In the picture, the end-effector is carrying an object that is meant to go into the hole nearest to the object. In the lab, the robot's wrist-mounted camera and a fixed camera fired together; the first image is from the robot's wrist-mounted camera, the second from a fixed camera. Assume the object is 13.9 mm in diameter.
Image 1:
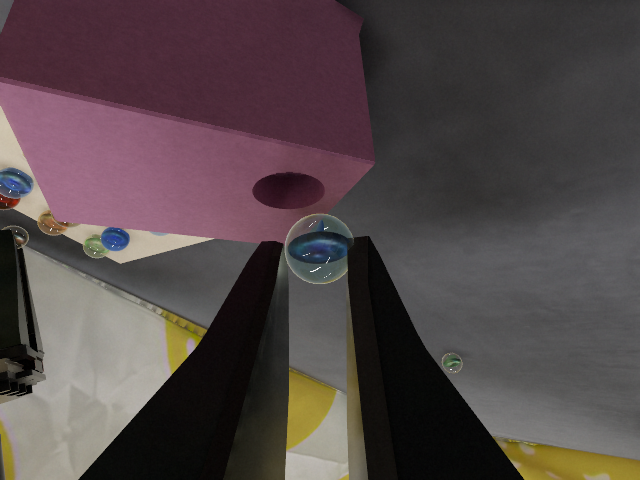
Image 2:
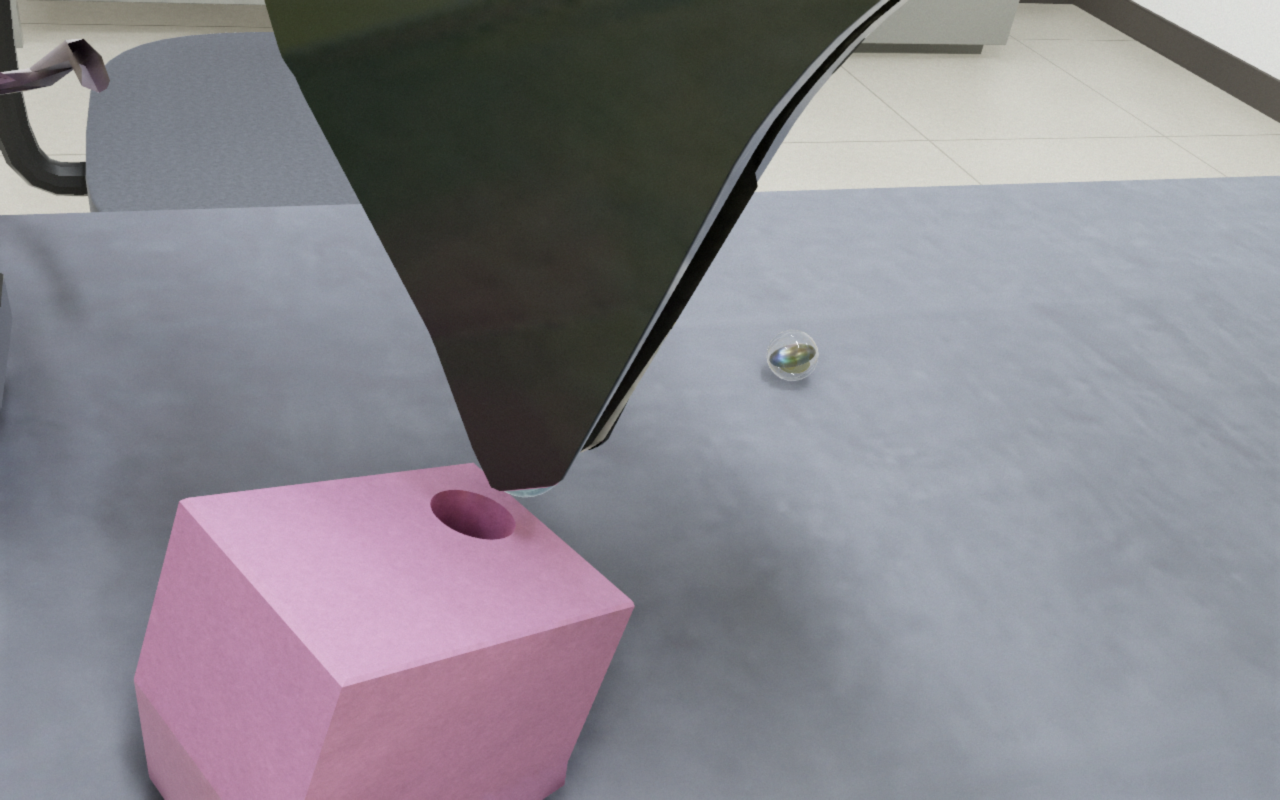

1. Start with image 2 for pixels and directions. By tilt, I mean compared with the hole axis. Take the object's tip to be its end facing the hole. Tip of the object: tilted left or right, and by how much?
Right by 9°
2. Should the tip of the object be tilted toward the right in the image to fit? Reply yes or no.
no
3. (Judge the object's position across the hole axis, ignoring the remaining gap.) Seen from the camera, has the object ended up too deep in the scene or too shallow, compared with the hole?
Too deep
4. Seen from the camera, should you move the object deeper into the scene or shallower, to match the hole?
Shallower
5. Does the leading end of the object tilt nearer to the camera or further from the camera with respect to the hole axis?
nearer
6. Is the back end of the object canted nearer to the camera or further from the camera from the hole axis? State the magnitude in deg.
further, 3°
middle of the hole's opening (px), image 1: (289, 192)
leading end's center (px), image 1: (318, 220)
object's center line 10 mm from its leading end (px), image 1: (320, 262)
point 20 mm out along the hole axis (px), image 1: (291, 289)
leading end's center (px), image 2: (518, 492)
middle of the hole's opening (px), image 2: (473, 514)
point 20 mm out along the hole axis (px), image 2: (511, 408)
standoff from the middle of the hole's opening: 4.4 mm
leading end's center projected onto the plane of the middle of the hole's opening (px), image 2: (510, 514)
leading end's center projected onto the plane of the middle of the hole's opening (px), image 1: (317, 201)
